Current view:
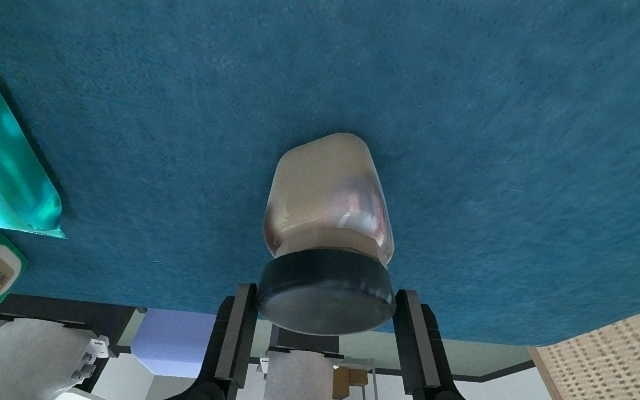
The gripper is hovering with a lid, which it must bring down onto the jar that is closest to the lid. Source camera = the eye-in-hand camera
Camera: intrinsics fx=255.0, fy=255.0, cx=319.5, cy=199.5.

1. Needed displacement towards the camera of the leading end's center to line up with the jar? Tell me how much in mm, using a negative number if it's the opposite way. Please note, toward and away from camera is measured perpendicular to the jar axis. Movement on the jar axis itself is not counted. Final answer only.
-5.3

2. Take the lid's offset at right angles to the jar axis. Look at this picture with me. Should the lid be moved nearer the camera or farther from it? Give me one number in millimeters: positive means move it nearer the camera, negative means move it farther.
-5.3 mm
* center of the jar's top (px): (330, 278)
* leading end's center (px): (325, 286)
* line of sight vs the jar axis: 61.8°
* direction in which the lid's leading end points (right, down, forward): [0.03, -0.72, 0.70]
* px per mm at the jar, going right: 1.9
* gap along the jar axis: 7.0 mm
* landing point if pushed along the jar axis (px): (325, 273)
